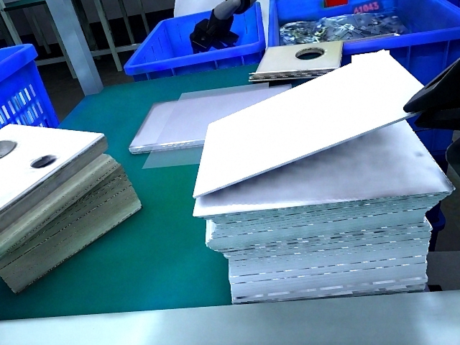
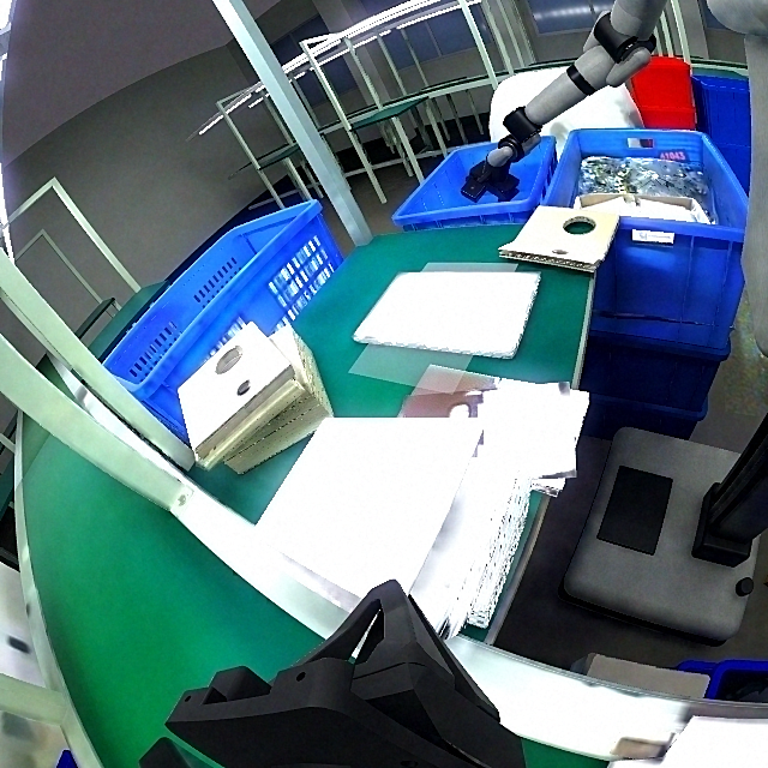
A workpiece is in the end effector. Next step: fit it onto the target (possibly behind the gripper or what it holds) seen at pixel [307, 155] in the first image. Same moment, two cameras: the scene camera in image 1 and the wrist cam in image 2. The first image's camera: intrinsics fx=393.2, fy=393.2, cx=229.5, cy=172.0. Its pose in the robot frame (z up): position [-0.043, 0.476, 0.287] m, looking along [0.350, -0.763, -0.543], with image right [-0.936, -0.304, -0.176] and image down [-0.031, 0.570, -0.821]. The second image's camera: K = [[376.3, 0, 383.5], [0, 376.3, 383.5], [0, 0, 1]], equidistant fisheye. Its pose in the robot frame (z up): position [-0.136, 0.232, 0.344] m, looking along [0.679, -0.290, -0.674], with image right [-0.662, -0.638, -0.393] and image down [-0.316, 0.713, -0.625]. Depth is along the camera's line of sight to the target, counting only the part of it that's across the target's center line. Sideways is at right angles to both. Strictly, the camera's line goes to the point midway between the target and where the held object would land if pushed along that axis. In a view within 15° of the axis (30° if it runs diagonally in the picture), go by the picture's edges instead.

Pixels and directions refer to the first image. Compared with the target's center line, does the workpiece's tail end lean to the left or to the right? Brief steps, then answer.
Leading end at [298, 118]
10 mm back along its center line: [293, 106]
If it were straight, that would be at [297, 105]
The difference has a component of 4.0 px to the left
At about 1.46 px/mm, that's 4.0 / 1.46 = 2.7 mm
Its tail end leans asin(2.7 / 10) = 16° that way, so its leading end points to the right
=> Left
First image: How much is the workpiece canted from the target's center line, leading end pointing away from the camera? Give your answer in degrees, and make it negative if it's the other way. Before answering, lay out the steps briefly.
Leading end at [298, 118]
10 mm back along its center line: [293, 106]
If it were straight, that would be at [297, 105]
The difference has a component of 0.1 px further from the camera
At about 0.61 px/mm, that's 0.1 / 0.61 = 0.2 mm
Its tail end leans asin(0.2 / 10) = 1° that way, so its leading end points nearer to the camera
=> -1
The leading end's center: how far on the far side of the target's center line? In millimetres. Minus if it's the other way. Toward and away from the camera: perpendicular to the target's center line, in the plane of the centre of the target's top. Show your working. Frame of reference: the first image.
The first image: leading end at [298, 118], target at [307, 155]
The second image: leading end at [350, 489], target at [362, 522]
Let g be the gap along the axis, d the offset away from the first image's camera, and s the offset to the right in the first image
s ≈ -4.4 mm
In the first image it looks 26.5 mm out along the axis: 0.85 g + 0.53 d = 26.5
In the second image it looks -11.5 mm across the axis (down is positive): -0.99 d - 0.16 s = -11.5
Solving: g = 23.5 mm, d = 12.3 mm
=> 12.3
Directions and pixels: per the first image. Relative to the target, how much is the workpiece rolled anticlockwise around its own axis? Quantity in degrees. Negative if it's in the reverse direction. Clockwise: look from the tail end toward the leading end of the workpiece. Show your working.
Across its leading end, its midline runs from [202, 157] to [408, 73]
Matched to the target, that would run from [203, 155] to [409, 74]
So it's rolled about 1° anticlockwise
=> 1
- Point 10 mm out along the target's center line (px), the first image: [306, 143]
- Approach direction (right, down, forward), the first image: [0.18, 0.82, 0.54]
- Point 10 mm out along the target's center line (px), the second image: [355, 517]
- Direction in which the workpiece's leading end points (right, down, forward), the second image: [0.58, 0.66, 0.48]
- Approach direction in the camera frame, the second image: [0.39, 0.63, 0.67]
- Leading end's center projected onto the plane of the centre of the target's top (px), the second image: [366, 504]
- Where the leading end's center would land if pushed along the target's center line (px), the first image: [300, 146]
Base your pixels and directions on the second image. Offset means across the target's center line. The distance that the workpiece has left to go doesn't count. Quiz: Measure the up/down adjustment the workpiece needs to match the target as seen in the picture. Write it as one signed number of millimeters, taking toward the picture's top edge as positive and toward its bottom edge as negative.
-11.2 mm
